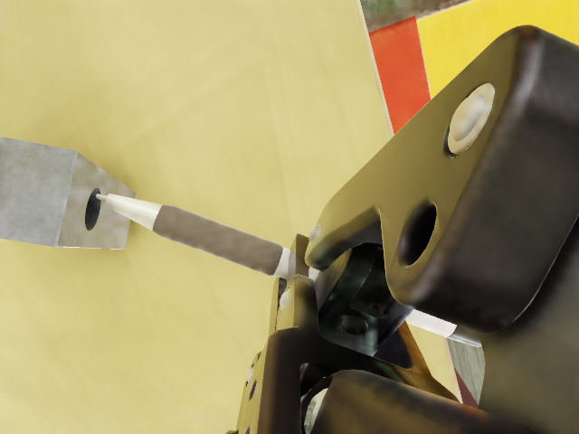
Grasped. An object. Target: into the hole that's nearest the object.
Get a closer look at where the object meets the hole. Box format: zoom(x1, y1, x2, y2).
zoom(70, 80, 240, 250)
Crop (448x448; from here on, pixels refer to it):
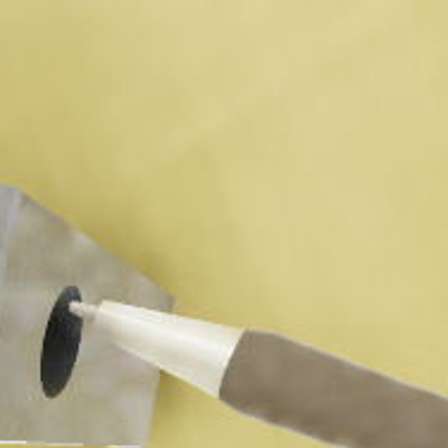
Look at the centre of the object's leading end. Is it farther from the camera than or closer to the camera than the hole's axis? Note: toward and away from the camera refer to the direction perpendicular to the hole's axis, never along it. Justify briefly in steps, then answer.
Leading end at (71, 306), hole at (62, 341)
Gap along the axis ≈ 2.3 mm
Pushed straight in, it lands at (50, 302)
Its miss has a component of 19.8 px closer to the camera
Scale that way ≈ 2.85 px/mm
Offset = 19.8 / 2.85 = 6.9 mm
Answer: Closer
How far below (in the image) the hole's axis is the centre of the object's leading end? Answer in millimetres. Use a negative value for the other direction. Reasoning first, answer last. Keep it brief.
Leading end at (71, 306), hole at (62, 341)
Gap along the axis ≈ 2.3 mm
Pushed straight in, it lands at (50, 302)
Its miss has a component of 36.3 px up in the image
Scale that way ≈ 8.78 px/mm
Offset = 36.3 / 8.78 = 4.1 mm
Answer: -4.1
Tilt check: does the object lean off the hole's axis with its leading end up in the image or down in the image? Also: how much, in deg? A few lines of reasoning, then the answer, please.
Leading end at (71, 306)
30 mm back along its center line: (329, 399)
If it were straight, that would be at (341, 353)
The difference has a component of 47.1 px down in the image
At about 8.71 px/mm, that's 47.1 / 8.71 = 5.4 mm
Its tail end leans asin(5.4 / 30) = 10° that way, so its leading end points up in the image
Answer: Up, 10 deg
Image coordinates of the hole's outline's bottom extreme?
(51, 399)
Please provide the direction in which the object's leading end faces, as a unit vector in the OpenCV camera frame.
[-0.93, -0.35, -0.13]
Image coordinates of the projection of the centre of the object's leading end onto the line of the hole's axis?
(82, 345)
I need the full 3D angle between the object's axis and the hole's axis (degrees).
10 deg
